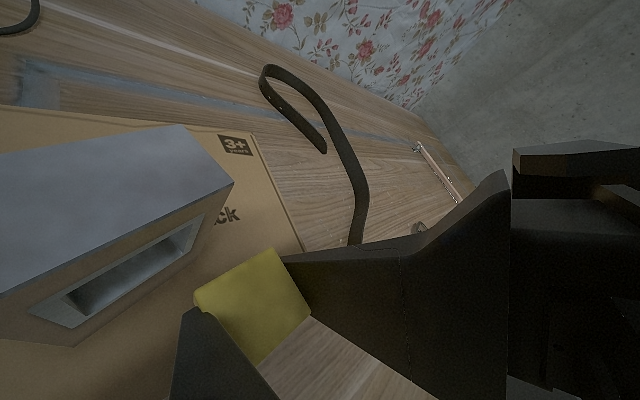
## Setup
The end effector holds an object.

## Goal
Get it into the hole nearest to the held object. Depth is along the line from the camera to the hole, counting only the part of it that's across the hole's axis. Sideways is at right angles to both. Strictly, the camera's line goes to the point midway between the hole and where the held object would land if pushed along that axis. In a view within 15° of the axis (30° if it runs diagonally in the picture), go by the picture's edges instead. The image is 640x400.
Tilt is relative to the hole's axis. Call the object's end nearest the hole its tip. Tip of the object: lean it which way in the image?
Left

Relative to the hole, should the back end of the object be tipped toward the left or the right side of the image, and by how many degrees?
Toward the right side, 13 degrees

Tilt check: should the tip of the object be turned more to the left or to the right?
left

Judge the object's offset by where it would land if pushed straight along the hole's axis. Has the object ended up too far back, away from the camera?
Yes

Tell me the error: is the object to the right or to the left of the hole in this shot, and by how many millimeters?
To the right, 16 millimeters

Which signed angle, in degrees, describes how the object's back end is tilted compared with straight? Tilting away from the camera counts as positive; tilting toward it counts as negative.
-3°

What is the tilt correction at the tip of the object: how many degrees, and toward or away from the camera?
3° toward the camera

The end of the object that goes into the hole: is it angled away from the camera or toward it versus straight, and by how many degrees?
Away from the camera, 3°
